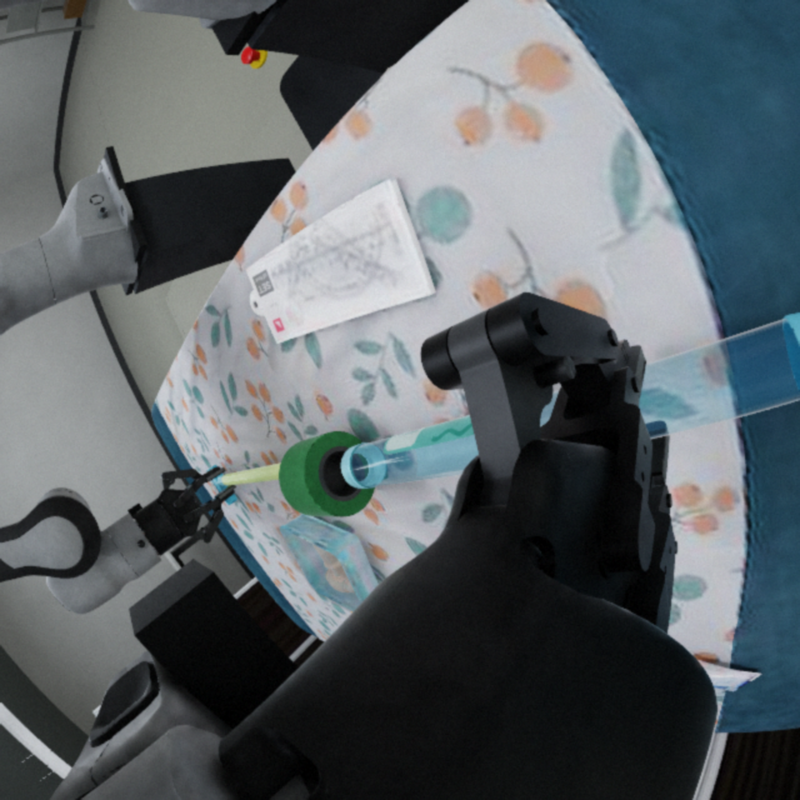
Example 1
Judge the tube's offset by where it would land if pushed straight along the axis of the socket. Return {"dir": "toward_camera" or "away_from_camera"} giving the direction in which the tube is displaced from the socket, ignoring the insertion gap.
{"dir": "toward_camera"}
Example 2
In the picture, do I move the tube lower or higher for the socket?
Move it lower in the picture.
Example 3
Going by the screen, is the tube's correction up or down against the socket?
The correction is down on the screen.
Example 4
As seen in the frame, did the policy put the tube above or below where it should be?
Above
